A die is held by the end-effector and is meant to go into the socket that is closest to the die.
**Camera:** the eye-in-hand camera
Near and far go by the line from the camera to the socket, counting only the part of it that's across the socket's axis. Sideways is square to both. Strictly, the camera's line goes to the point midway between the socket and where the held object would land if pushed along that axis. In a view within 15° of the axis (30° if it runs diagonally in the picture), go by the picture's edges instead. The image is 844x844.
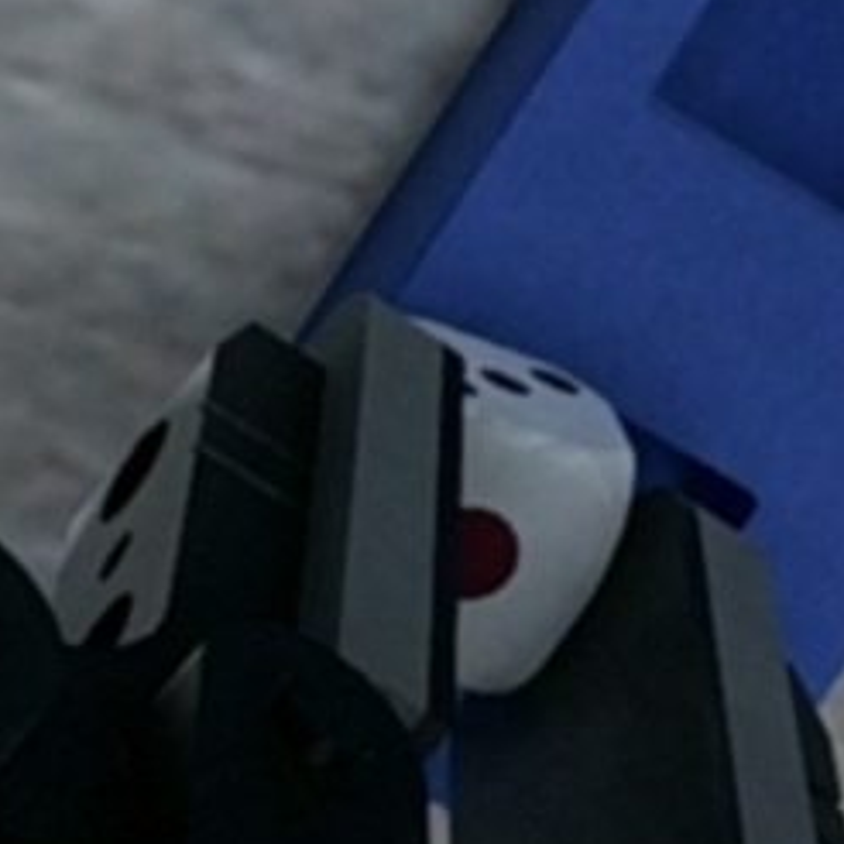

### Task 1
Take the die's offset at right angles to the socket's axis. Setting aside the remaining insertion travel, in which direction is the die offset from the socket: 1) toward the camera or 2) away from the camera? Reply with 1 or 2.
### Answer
1
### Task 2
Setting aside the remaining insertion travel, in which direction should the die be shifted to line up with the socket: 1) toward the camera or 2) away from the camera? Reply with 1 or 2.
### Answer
2
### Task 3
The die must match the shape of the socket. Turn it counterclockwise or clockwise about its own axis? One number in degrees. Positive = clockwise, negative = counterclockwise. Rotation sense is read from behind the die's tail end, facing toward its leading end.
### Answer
10
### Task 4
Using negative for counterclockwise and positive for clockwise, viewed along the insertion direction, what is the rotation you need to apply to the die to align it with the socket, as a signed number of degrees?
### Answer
+10°
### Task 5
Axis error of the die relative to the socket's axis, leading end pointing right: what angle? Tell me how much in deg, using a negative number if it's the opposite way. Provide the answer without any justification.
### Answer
1
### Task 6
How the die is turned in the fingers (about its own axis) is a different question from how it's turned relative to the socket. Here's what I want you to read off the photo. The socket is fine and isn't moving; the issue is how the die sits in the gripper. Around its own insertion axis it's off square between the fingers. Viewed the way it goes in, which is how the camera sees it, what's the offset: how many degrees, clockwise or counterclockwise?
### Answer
13 degrees counterclockwise
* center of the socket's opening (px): (535, 556)
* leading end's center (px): (437, 452)
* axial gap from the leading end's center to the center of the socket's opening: 3 mm
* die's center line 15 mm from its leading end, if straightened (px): (471, 546)
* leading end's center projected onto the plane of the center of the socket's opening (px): (432, 436)
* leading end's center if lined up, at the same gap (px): (542, 573)
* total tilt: 1 degree
